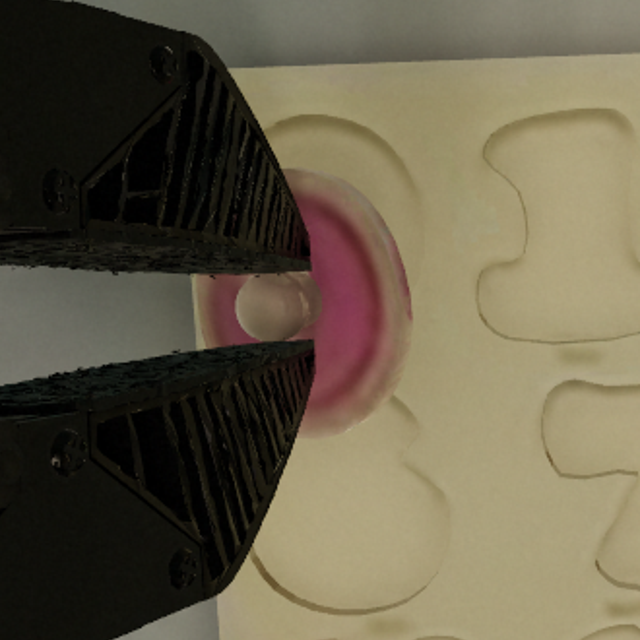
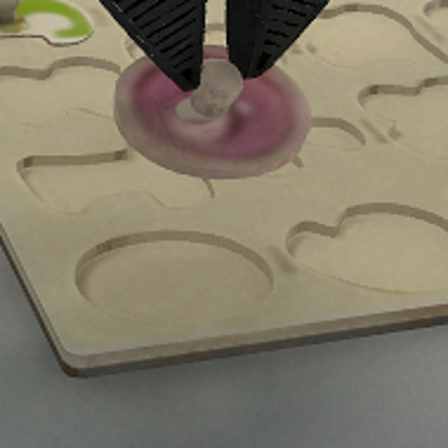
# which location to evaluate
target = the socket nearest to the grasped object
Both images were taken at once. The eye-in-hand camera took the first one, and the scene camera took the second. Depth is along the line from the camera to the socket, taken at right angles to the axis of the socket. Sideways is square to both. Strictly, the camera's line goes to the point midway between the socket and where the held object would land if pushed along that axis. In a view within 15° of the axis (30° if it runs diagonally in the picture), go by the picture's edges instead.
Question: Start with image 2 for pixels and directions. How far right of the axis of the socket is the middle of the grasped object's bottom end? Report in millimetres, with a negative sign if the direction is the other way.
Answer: 5
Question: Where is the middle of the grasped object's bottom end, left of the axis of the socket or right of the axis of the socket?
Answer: right
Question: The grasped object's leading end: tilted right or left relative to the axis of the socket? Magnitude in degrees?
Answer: 8° left
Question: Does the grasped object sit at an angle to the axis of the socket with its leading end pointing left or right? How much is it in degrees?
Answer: 8° left
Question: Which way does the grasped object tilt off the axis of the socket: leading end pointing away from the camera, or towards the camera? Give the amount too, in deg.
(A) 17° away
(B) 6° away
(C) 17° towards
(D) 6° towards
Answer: A
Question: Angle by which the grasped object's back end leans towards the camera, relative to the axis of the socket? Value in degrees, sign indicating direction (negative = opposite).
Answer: 17
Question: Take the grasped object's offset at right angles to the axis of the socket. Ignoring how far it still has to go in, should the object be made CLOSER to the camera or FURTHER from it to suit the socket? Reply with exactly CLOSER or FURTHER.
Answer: CLOSER
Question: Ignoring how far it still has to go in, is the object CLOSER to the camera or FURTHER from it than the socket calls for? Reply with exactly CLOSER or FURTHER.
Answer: FURTHER
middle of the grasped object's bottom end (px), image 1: (304, 302)
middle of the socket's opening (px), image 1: (320, 231)
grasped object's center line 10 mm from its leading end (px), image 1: (264, 312)
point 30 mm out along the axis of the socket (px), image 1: (265, 248)
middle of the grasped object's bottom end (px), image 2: (213, 116)
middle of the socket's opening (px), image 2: (174, 275)
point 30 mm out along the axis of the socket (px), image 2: (185, 158)
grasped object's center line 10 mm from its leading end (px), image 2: (222, 83)
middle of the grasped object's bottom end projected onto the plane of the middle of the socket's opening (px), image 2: (199, 253)
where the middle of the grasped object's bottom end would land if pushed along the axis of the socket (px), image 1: (363, 275)
